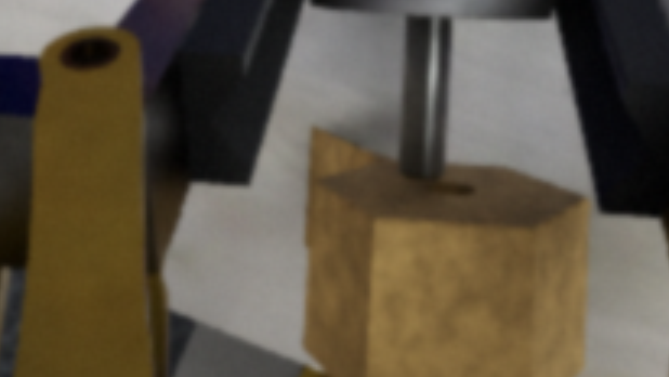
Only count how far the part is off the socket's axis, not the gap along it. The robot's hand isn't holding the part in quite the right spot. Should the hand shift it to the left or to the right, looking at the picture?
It should shift it to the right.
